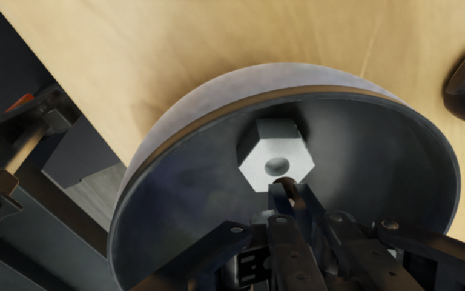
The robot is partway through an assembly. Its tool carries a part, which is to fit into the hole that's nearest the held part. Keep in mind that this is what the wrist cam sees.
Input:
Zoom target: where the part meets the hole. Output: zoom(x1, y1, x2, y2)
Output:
zoom(240, 120, 340, 220)
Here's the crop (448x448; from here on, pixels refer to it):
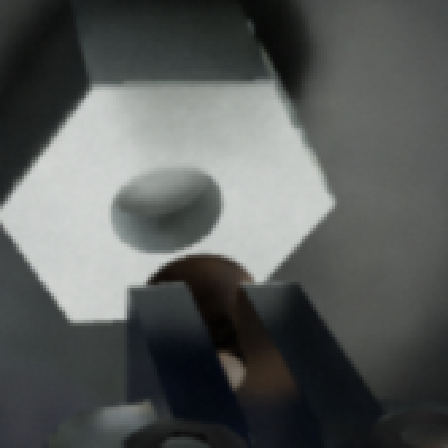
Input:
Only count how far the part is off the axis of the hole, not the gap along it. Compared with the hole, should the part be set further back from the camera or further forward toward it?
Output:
Further back
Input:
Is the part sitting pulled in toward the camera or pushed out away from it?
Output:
Pulled in toward the camera, 3.6 mm.
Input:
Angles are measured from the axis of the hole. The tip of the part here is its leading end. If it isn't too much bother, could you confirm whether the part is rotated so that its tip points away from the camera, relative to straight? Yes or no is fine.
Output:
Yes
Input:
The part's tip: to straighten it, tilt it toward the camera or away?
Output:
Toward, by 6°.
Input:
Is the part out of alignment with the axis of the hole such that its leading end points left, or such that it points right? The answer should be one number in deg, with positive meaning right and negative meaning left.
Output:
1
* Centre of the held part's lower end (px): (197, 301)
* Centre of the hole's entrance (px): (166, 210)
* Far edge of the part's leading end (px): (210, 346)
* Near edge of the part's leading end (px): (184, 254)
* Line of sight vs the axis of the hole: 41°
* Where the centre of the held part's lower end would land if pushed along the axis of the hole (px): (165, 190)
